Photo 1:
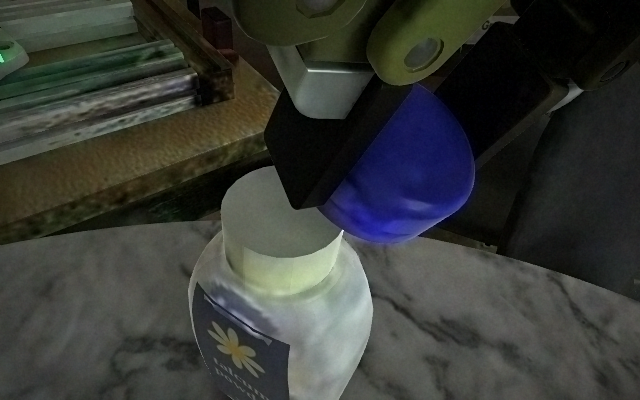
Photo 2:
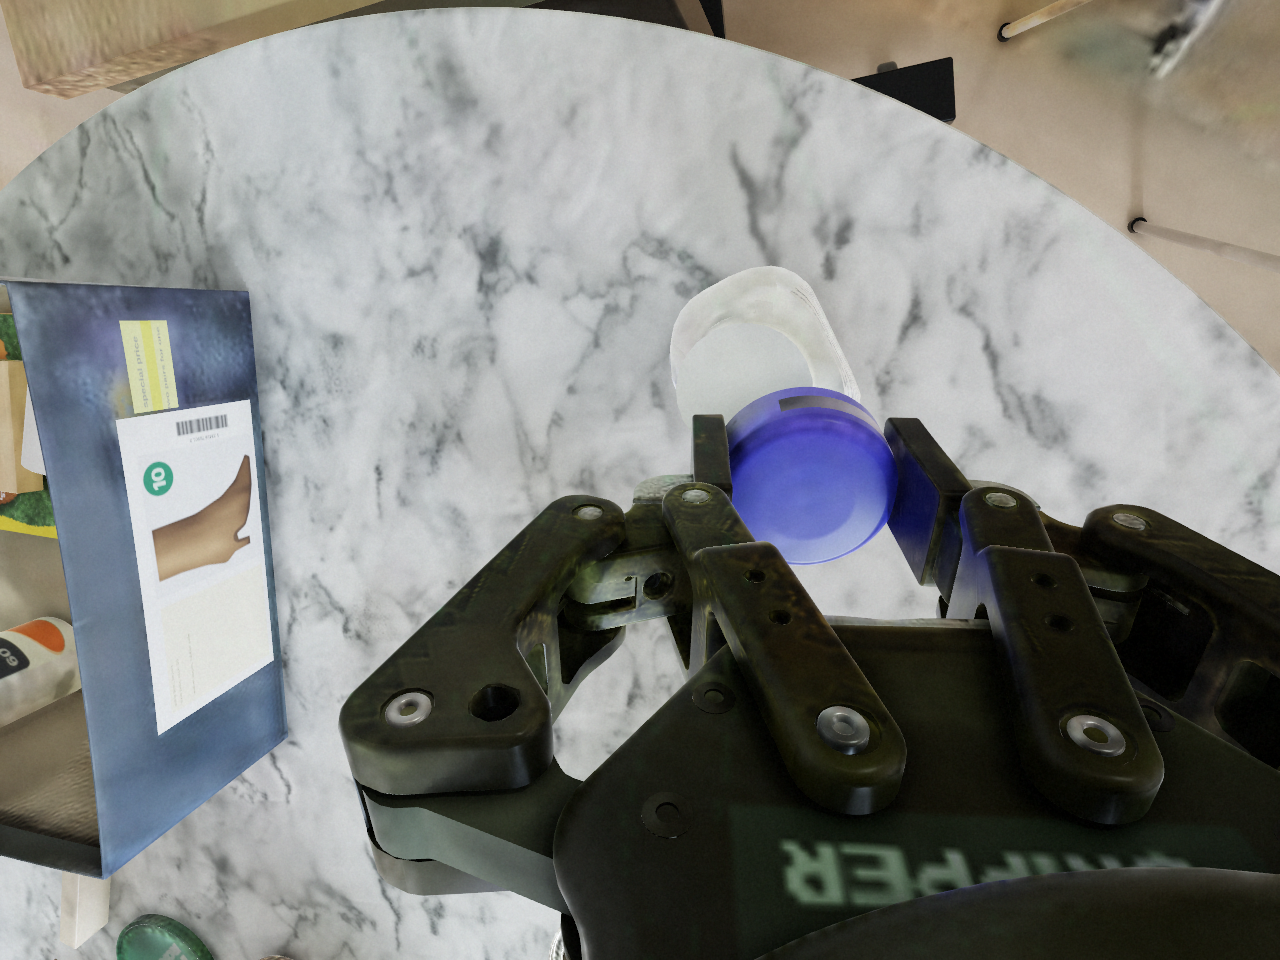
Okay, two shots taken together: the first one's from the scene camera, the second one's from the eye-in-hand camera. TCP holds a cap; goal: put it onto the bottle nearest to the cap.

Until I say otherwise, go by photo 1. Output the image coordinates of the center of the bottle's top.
(285,206)
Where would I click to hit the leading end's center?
(368,172)
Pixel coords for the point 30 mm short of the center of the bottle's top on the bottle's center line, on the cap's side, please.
(289,121)
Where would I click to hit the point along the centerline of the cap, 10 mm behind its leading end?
(390,149)
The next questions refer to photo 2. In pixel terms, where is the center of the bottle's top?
(743,392)
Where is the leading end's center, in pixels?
(796,460)
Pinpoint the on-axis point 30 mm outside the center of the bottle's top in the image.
(726,404)
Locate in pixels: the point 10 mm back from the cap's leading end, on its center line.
(802,482)
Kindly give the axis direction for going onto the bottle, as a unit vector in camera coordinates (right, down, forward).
[0.26, -0.21, 0.94]
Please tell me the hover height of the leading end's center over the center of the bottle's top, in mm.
19.9
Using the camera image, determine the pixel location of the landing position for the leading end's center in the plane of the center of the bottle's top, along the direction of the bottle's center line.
(800,446)
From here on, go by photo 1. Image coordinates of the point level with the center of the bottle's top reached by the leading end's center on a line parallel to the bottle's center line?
(356,223)
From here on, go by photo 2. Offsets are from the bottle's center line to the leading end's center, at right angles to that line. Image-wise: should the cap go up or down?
Up
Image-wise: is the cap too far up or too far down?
Too far down
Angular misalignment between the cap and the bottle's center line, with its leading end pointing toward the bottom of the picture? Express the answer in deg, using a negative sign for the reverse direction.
-19
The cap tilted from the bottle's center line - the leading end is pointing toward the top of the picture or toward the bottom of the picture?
up
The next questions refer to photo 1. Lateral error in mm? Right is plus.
20.9 mm
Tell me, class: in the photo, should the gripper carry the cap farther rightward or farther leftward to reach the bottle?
It should carry it farther leftward.
